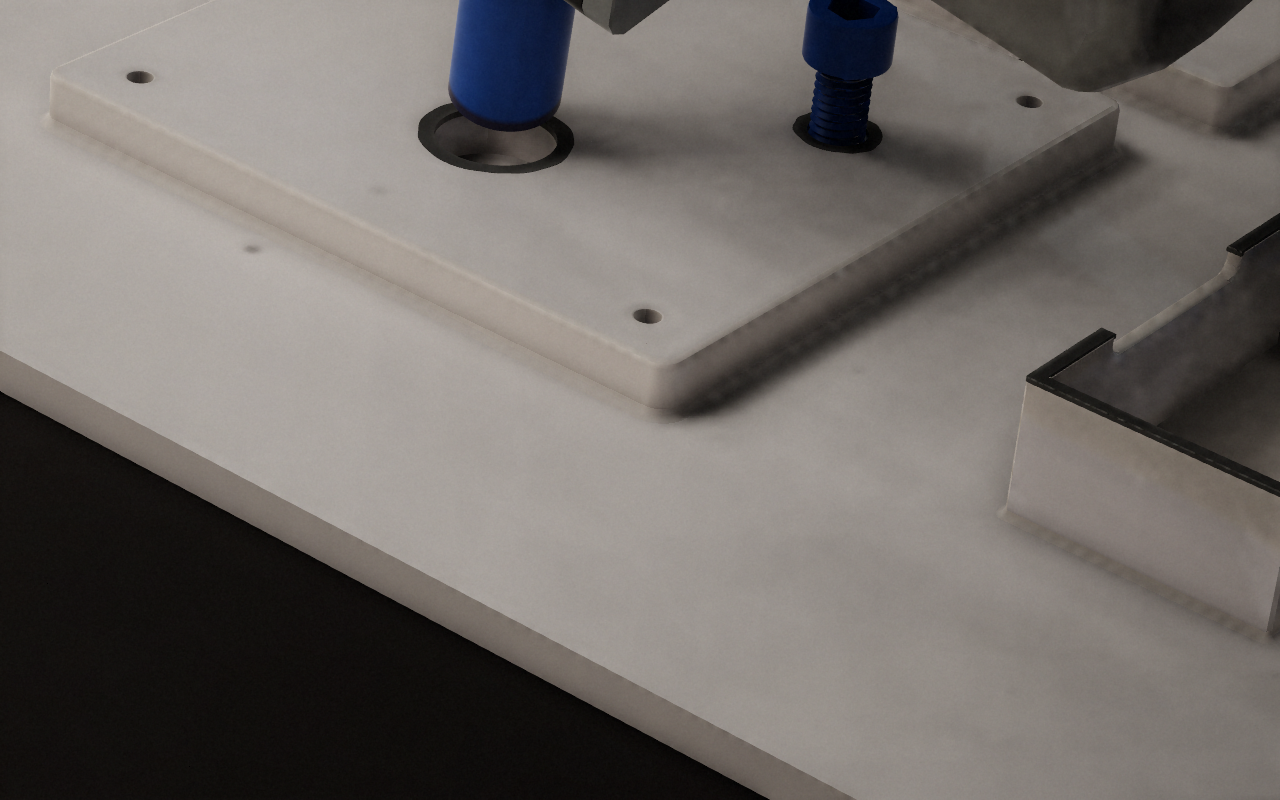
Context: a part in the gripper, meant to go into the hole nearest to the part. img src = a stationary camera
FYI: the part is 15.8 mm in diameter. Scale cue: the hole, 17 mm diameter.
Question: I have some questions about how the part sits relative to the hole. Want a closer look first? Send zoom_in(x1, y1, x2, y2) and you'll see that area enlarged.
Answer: zoom_in(360, 0, 640, 280)
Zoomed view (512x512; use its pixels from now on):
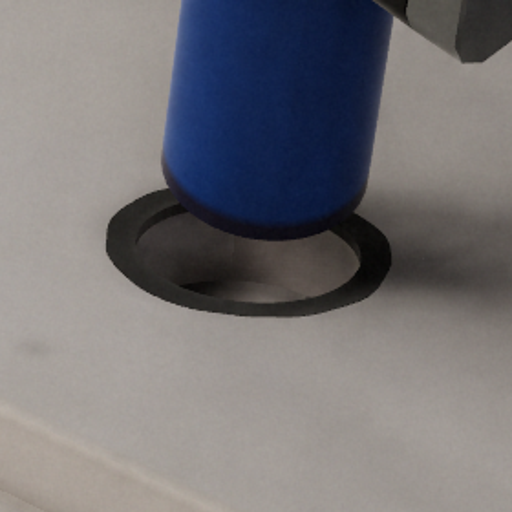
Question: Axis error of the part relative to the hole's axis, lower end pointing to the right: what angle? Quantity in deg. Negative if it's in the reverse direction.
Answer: -2
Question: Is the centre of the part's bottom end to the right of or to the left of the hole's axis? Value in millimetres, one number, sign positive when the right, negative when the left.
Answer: 0.7
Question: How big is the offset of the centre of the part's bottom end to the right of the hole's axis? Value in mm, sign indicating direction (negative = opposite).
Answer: 0.7
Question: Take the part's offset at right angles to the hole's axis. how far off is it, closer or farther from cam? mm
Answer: farther, 2.2 mm
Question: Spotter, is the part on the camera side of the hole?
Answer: No
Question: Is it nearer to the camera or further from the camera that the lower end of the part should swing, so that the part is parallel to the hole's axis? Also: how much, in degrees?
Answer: 17° nearer
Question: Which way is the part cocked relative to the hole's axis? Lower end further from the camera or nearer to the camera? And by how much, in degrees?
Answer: 17° further
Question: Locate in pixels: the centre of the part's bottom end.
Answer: (264, 171)
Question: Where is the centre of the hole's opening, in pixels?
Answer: (248, 249)
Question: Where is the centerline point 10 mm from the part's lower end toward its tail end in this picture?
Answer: (277, 76)
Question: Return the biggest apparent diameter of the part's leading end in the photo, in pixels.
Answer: 208
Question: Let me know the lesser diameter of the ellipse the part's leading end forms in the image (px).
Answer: 145
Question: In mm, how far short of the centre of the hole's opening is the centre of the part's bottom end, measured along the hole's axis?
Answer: 5.6 mm
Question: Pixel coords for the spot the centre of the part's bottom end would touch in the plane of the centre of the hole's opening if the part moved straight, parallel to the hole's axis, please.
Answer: (258, 236)
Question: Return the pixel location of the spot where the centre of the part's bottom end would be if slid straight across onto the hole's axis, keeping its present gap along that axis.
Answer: (254, 183)
